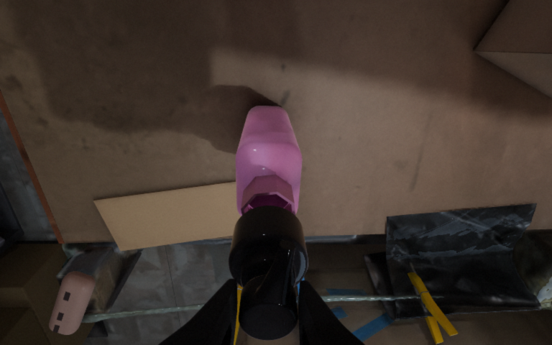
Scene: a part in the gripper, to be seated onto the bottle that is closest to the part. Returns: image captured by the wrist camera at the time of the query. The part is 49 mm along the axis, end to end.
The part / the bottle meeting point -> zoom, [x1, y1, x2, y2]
[140, 135, 350, 345]
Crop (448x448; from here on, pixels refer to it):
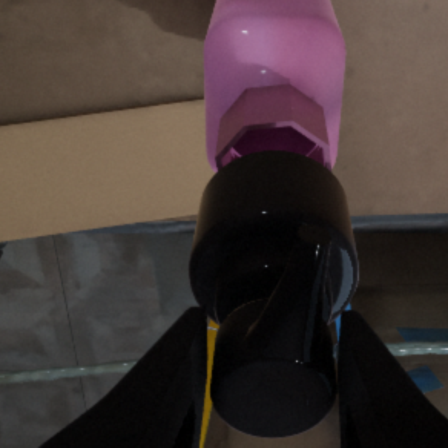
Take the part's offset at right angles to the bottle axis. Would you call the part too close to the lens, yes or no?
No
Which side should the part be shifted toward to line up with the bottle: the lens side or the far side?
the lens side
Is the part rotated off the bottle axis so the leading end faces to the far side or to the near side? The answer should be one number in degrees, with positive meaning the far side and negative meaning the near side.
1
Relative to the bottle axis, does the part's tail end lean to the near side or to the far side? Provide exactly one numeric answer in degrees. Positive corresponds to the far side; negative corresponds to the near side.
-1
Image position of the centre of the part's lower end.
(274, 214)
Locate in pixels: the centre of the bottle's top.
(274, 171)
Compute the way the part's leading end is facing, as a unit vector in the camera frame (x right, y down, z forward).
[-0.02, -0.42, 0.91]
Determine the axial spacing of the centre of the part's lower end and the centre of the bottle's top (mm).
8.0
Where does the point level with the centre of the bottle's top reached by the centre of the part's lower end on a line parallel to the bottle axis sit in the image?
(273, 193)
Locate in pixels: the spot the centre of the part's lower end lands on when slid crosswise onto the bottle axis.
(274, 191)
